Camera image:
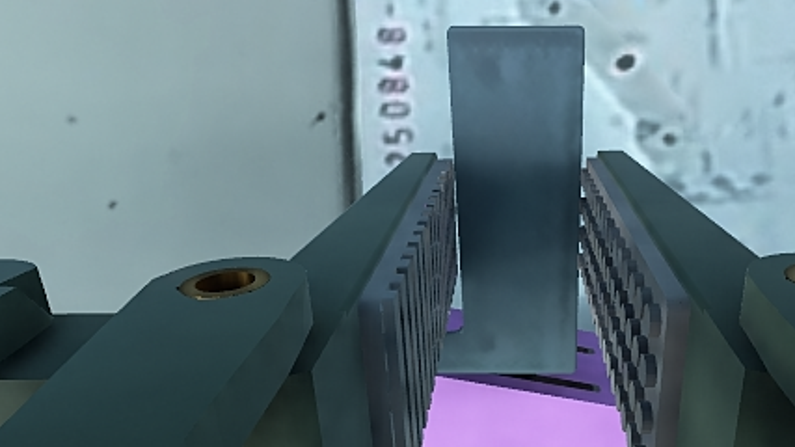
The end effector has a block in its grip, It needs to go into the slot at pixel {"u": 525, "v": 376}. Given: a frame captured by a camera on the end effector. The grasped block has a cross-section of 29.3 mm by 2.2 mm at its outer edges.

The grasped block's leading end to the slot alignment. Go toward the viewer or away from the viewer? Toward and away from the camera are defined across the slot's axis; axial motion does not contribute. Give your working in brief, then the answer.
Leading end at (504, 373), slot at (525, 376)
Gap along the axis ≈ 4.1 mm
Pushed straight in, it lands at (501, 390)
Its miss has a component of 18.4 px toward the viewer
Scale that way ≈ 2.34 px/mm
Offset = 18.4 / 2.34 = 7.9 mm
Answer: Away

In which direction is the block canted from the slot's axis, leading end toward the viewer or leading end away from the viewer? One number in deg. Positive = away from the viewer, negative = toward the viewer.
0

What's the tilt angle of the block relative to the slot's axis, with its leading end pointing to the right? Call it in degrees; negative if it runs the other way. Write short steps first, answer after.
Leading end at (504, 373)
50 mm back along its center line: (511, 119)
If it were straight, that would be at (551, 123)
The difference has a component of 40.2 px to the left
At about 5.76 px/mm, that's 40.2 / 5.76 = 7.0 mm
Its back end leans asin(7.0 / 50) = 8° that way, so its leading end points to the right
Answer: 8
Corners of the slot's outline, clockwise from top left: (457, 361), (592, 384), (593, 391), (455, 367)
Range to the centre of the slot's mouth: 14.5 cm
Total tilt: 8°
